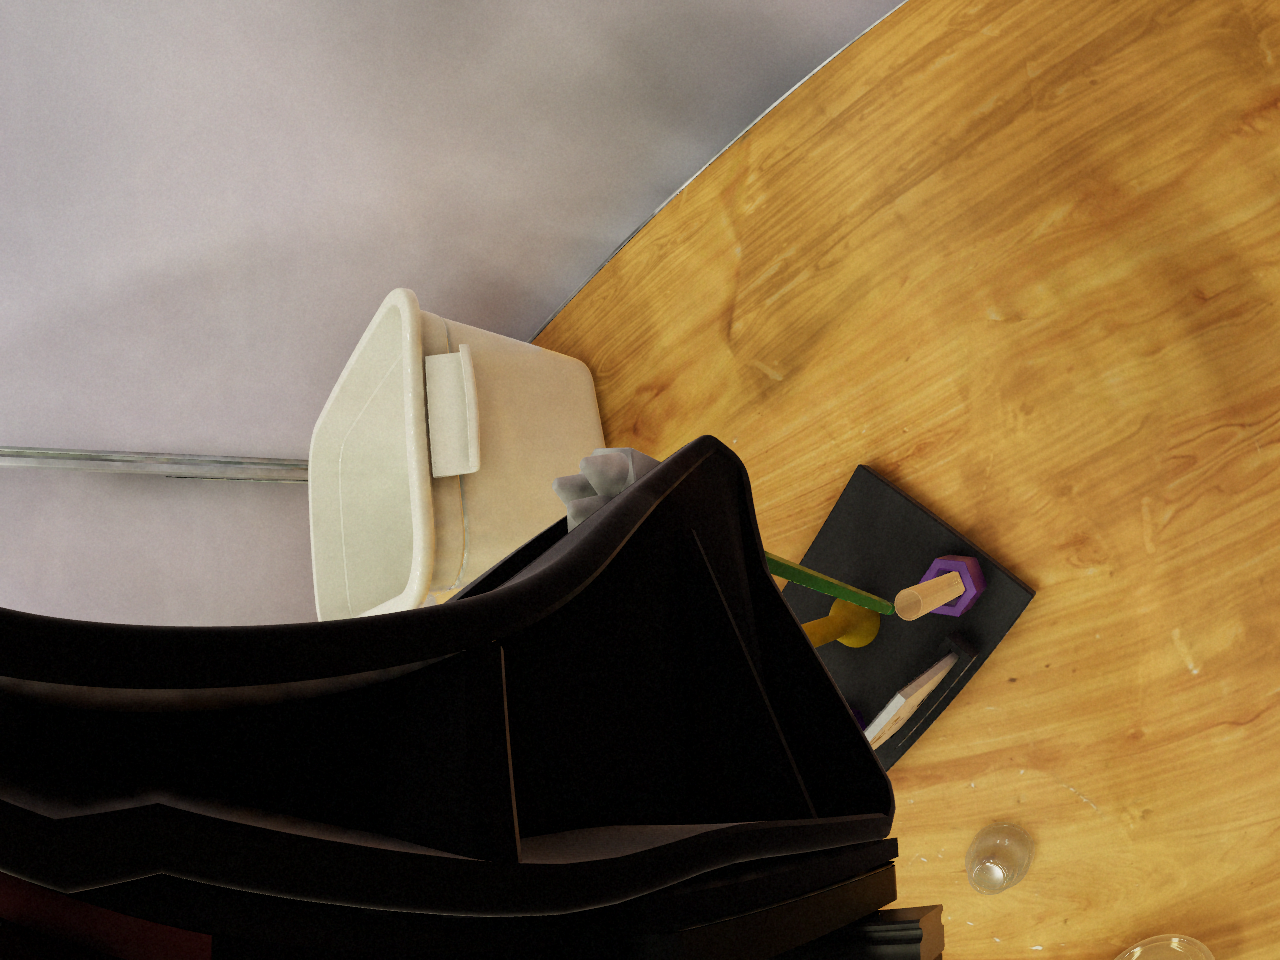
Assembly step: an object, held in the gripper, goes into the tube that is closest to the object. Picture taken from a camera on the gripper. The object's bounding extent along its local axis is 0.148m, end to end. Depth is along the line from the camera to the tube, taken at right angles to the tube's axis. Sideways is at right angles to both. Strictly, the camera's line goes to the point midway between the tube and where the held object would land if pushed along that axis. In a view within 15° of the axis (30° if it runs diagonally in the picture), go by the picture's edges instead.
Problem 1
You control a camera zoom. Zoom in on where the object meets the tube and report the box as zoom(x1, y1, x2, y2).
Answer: zoom(840, 560, 940, 660)
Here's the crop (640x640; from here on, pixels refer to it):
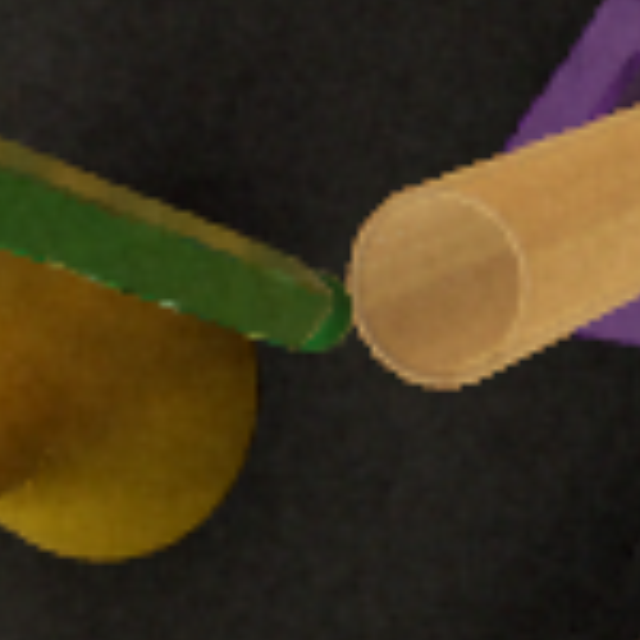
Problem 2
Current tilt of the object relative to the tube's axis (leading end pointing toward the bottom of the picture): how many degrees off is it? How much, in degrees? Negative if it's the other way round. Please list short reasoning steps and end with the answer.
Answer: Leading end at [329, 316]
30 mm back along its center line: [120, 237]
If it were straight, that would be at [111, 404]
The difference has a component of 151.3 px toward the top of the picture
At about 19.39 px/mm, that's 151.3 / 19.39 = 7.8 mm
Its rear end leans asin(7.8 / 30) = 15° that way, so its leading end points toward the bottom of the picture
Answer: 15
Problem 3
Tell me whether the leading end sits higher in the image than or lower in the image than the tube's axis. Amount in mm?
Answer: higher, 0.9 mm
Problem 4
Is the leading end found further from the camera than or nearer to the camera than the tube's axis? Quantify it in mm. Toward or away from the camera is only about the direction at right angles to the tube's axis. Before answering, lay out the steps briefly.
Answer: Leading end at [329, 316], tube at [440, 285]
Gap along the axis ≈ 14.5 mm
Pushed straight in, it lands at [416, 280]
Its miss has a component of 20.9 px further from the camera
Scale that way ≈ 15.05 px/mm
Offset = 20.9 / 15.05 = 1.4 mm
Answer: further, 1.4 mm
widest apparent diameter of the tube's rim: 172 px
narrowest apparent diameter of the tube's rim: 157 px
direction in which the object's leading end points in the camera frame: [0.71, 0.32, 0.63]
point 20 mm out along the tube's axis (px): [320, 337]
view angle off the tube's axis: 22°
